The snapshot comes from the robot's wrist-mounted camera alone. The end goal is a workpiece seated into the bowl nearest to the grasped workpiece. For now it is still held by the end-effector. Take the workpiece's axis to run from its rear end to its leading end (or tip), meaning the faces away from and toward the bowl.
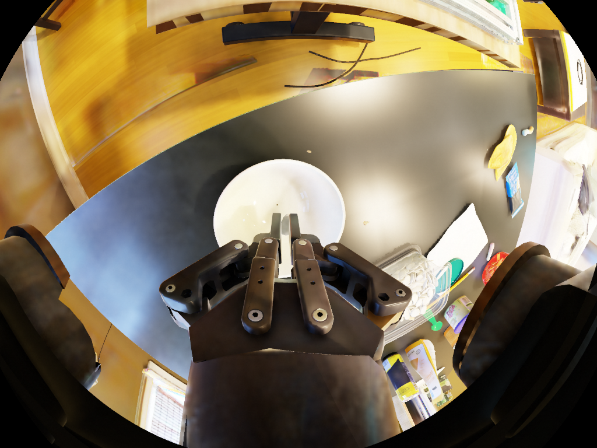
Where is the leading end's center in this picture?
(287, 223)

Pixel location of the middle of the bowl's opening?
(281, 227)

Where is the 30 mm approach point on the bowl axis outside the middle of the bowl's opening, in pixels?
(287, 247)

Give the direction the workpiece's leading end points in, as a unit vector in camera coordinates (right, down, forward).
[-0.13, -0.54, 0.83]

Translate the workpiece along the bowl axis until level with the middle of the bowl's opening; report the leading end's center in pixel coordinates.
(285, 219)

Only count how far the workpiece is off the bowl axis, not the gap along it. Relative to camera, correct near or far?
Far
